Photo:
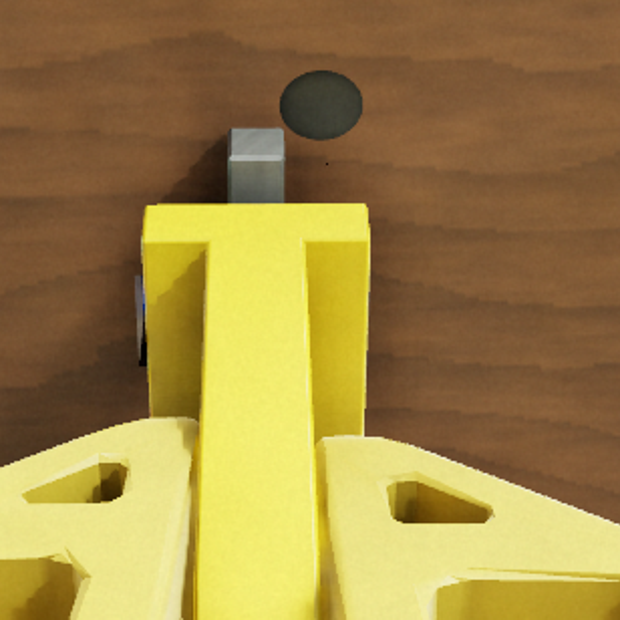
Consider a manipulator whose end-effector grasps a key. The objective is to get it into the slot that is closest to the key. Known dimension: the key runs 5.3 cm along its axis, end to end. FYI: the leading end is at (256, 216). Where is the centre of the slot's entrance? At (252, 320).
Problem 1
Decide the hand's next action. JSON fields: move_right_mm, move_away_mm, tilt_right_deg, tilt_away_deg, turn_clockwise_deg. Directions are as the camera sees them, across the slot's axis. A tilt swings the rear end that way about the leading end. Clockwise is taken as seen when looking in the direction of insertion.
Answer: {"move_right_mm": -0.3, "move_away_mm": 10.6, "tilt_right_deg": 0, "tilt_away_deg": 1, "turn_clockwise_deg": 0}

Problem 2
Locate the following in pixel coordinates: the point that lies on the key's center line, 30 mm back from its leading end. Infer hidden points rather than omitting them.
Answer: (257, 519)

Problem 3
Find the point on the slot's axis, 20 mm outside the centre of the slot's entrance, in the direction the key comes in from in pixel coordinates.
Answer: (251, 515)

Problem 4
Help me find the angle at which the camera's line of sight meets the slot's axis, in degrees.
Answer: 41°

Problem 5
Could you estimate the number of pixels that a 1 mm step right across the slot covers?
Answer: 12.9

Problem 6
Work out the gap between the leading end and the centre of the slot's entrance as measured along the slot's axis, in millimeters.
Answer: 1 mm

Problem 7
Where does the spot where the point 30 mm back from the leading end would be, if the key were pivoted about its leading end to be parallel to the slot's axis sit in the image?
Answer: (256, 524)

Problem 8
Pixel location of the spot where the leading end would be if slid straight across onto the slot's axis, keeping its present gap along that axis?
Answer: (252, 326)
